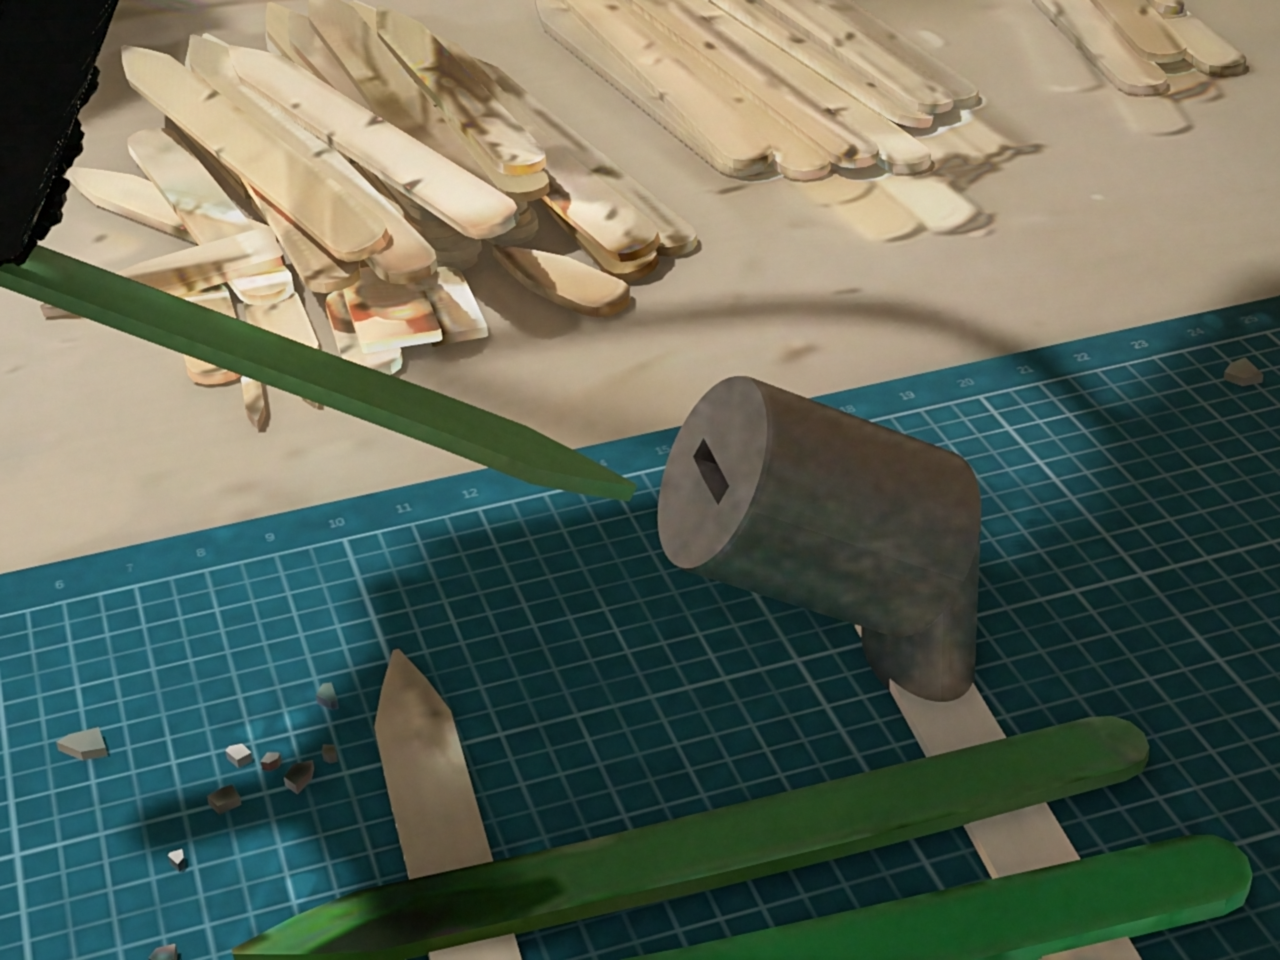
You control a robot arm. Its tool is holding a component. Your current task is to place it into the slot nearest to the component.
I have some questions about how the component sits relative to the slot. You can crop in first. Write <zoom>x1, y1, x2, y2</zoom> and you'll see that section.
<zoom>380, 270, 870, 760</zoom>
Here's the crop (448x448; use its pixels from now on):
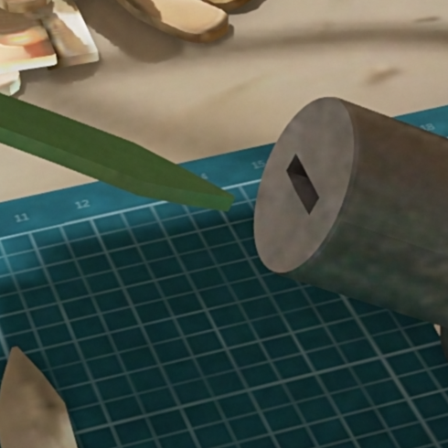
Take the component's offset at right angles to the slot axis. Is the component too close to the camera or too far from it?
Too far
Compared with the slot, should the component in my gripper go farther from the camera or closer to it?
It should go closer to the camera.
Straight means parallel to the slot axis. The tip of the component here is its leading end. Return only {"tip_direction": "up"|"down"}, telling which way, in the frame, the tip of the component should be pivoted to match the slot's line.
{"tip_direction": "up"}
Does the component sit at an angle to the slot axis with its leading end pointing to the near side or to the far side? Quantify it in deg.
Near side, 0.8°
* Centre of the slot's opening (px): [302, 184]
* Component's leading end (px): [231, 203]
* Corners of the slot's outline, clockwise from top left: [296, 152], [319, 197], [308, 216], [285, 171]
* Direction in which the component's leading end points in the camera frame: [0.85, 0.31, 0.42]
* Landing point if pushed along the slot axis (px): [267, 215]
